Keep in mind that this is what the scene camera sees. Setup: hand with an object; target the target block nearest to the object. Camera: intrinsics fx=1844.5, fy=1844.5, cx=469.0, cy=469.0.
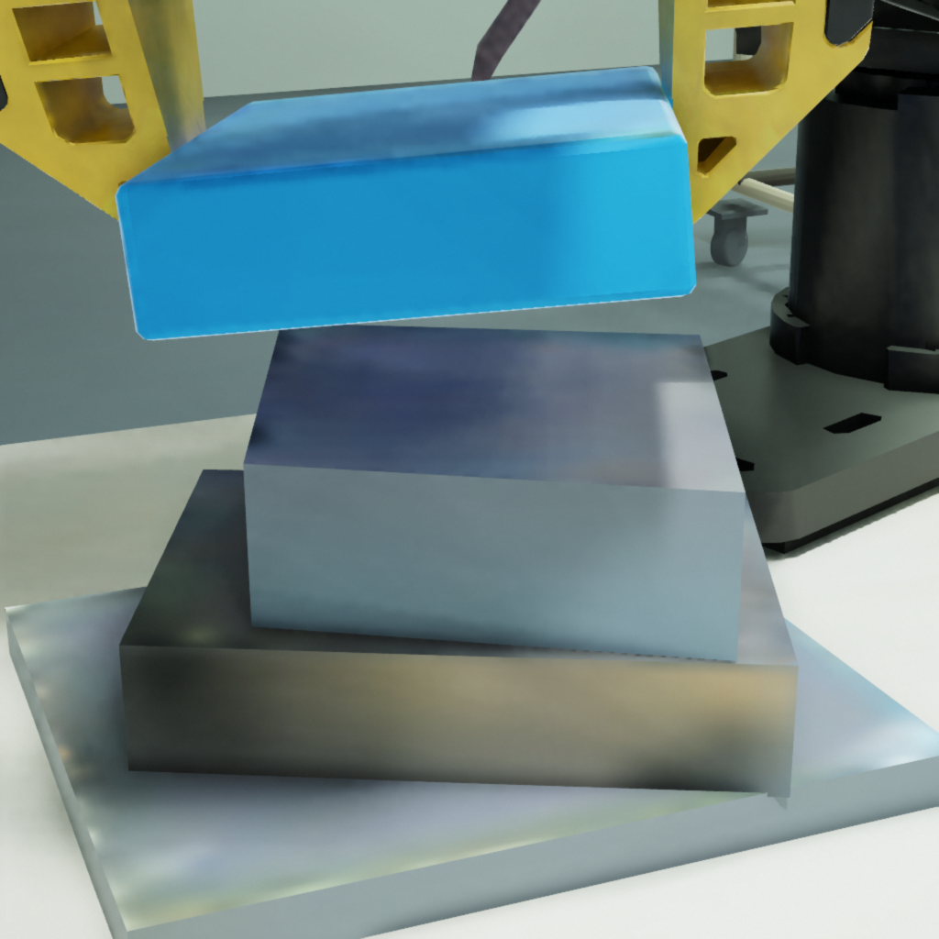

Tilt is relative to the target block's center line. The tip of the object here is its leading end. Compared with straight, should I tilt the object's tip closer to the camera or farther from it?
Farther from the camera.

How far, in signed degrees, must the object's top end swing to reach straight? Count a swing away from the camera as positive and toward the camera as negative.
-4°

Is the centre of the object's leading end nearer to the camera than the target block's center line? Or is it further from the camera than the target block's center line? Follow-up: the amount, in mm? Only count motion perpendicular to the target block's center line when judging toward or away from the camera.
0.1 mm nearer

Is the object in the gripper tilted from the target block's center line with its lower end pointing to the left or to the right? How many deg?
5° right

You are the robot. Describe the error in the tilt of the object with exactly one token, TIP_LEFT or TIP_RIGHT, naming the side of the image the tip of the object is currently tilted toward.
TIP_RIGHT

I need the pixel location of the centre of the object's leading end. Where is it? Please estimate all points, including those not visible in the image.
[436, 248]

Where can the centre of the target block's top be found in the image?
[483, 395]

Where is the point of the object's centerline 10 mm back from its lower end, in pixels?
[429, 178]

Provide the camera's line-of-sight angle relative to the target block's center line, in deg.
71

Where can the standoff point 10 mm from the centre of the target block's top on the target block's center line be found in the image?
[483, 330]

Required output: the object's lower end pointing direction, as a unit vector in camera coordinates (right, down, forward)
[0.10, 0.95, 0.28]

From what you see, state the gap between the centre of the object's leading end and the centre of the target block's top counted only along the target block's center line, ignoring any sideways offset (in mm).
22.2

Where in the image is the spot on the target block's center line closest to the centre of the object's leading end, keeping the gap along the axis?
[483, 247]

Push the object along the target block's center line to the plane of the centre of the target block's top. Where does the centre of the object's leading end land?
[438, 396]

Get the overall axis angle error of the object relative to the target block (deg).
7
